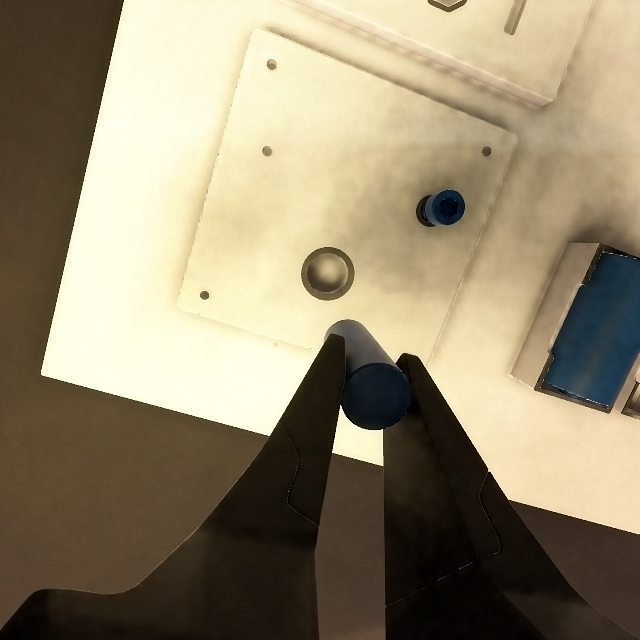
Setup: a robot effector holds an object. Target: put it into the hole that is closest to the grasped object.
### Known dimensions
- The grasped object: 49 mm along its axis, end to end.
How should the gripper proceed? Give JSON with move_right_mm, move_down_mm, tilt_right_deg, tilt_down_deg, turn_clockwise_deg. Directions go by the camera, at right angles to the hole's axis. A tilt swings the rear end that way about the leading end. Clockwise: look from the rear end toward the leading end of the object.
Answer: {"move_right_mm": -2.9, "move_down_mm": -19.7, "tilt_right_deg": 1, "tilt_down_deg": 0, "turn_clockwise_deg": 0}
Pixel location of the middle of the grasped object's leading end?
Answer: [346, 342]
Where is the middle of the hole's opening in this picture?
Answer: [328, 274]
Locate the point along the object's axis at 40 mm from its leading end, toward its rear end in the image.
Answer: [368, 383]
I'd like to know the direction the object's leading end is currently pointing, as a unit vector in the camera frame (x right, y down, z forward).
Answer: [-0.07, -0.20, 0.98]
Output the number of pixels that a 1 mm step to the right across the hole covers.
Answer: 2.4
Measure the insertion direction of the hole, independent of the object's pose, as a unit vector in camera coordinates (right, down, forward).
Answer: [-0.08, -0.21, 0.97]
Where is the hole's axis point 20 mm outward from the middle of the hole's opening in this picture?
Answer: [333, 279]
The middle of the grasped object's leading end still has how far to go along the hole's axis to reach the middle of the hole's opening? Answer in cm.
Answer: Unclear from nearly end-on: about 3.20 to 5.00 cm. A look from the side would help.
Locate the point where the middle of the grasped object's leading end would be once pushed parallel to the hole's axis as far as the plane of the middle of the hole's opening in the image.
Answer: [334, 320]
